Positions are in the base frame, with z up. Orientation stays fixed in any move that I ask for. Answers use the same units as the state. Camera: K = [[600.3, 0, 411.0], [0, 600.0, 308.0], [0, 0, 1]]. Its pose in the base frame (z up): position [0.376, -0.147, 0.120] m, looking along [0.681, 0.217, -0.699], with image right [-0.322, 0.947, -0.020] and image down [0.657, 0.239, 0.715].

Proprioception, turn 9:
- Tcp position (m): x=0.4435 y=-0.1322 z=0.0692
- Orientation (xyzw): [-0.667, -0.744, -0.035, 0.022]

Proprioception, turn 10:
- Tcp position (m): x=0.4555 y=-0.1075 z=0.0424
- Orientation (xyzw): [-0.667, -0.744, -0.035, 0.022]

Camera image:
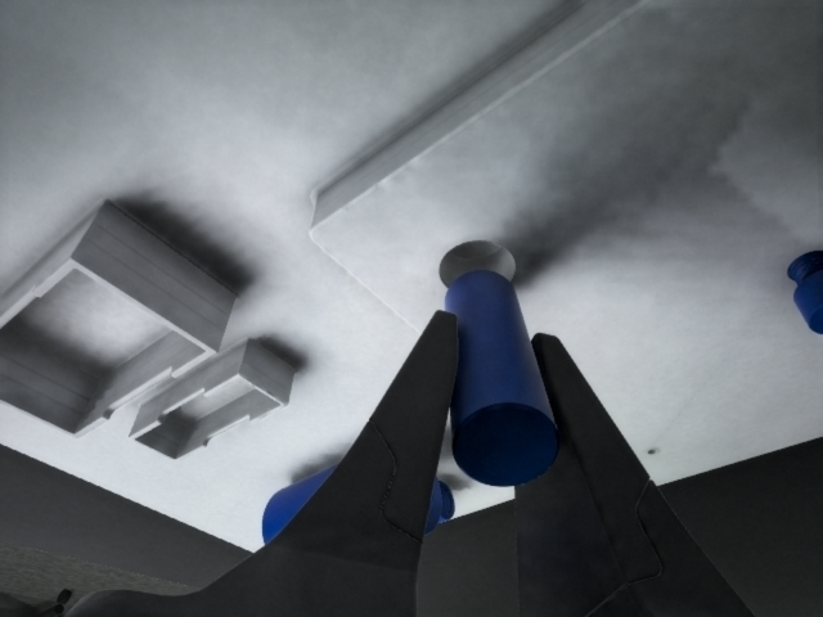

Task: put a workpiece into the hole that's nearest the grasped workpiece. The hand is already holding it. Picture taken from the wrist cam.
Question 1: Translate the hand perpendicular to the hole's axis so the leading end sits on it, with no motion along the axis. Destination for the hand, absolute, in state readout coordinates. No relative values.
x=0.4520 y=-0.1094 z=0.0424
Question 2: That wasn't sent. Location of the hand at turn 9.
x=0.4435 y=-0.1322 z=0.0692
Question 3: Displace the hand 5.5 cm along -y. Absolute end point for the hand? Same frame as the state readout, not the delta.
x=0.4555 y=-0.1625 z=0.0424
